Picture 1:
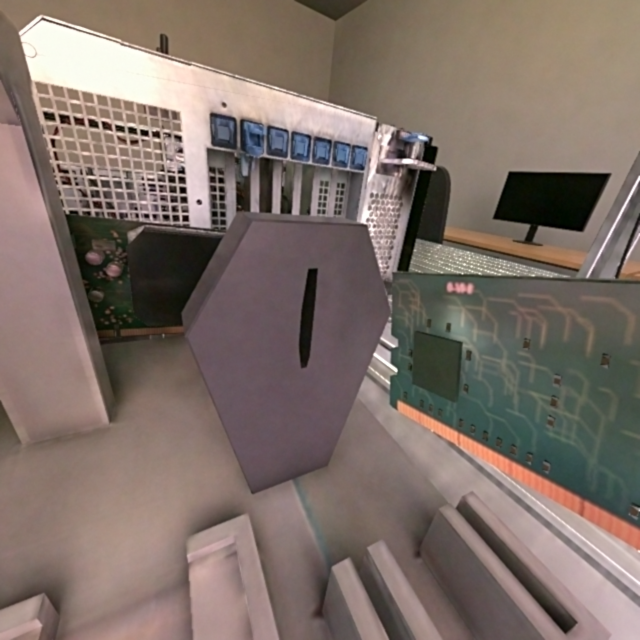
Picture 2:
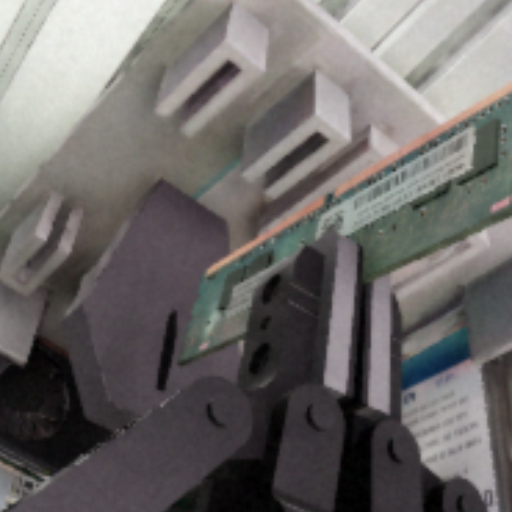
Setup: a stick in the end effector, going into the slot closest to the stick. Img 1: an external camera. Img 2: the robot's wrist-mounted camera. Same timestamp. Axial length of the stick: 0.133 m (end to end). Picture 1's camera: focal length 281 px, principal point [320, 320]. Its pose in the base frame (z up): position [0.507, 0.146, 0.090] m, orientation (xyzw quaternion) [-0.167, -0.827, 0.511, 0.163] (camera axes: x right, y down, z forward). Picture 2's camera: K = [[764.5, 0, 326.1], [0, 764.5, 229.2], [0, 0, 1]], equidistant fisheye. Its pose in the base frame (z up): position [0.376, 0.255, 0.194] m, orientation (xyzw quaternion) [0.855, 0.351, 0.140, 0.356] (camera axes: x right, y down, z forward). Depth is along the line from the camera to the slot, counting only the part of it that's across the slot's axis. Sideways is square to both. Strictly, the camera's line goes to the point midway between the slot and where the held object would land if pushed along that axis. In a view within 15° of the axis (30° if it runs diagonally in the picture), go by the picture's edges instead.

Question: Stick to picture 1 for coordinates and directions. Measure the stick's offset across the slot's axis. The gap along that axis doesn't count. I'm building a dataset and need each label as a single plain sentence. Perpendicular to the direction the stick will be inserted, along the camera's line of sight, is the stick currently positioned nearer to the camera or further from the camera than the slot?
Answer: It is positioned further from the camera.
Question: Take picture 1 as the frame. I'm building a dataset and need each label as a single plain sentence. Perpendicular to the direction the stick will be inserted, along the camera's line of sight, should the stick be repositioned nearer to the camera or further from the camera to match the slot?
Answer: It should be repositioned nearer to the camera.
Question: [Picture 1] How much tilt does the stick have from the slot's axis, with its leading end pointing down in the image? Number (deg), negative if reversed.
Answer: 14
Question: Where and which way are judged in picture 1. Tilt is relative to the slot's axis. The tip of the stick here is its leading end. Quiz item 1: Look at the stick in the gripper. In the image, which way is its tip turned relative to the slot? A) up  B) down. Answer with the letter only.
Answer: B
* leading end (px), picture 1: [392, 341]
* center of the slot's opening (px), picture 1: [306, 322]
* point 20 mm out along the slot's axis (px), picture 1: [341, 359]
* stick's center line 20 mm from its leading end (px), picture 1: [484, 370]
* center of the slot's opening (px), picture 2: [168, 348]
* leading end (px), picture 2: [192, 317]
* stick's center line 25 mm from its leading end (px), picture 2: [237, 293]
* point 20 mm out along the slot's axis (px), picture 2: [206, 322]
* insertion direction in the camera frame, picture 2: [-0.70, 0.50, 0.51]
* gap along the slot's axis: 25.9 mm
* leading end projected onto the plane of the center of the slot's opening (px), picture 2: [142, 353]
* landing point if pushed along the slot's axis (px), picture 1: [335, 299]
